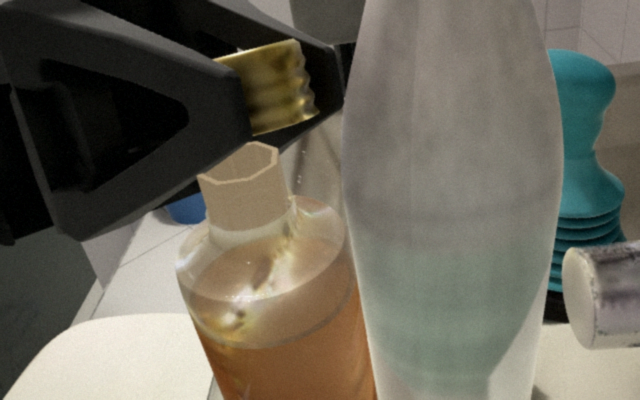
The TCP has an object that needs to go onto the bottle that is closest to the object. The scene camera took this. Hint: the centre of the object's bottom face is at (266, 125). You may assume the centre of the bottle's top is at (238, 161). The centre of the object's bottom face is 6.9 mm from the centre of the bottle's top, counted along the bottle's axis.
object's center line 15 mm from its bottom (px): (249, 63)
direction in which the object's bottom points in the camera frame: [0.24, 0.93, 0.26]
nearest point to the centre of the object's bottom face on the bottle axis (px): (231, 136)
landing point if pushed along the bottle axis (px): (272, 150)
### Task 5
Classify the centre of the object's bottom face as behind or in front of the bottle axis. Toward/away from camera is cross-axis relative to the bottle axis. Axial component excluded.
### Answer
behind
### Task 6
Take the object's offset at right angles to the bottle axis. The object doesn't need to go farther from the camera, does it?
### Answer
No, it doesn't.
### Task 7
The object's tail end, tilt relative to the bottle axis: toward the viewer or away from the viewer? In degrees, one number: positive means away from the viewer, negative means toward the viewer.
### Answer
+17.6
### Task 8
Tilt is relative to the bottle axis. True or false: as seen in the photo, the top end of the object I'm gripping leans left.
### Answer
True
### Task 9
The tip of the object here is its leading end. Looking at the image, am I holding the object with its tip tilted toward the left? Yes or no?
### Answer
No
